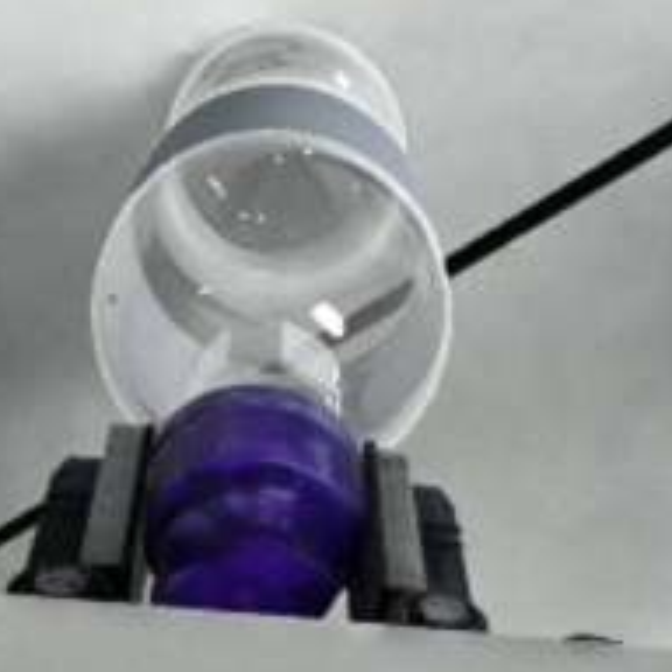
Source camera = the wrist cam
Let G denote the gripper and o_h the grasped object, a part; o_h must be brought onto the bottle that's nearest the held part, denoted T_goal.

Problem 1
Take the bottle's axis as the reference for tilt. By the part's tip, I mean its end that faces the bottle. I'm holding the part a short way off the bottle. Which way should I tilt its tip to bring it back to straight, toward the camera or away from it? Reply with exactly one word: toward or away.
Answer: away
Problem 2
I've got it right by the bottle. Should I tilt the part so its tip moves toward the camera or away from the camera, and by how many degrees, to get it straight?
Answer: Tip away from the camera, 12°
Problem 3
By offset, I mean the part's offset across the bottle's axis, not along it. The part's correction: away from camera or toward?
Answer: Away from the camera.
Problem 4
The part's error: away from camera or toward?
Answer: Toward the camera.
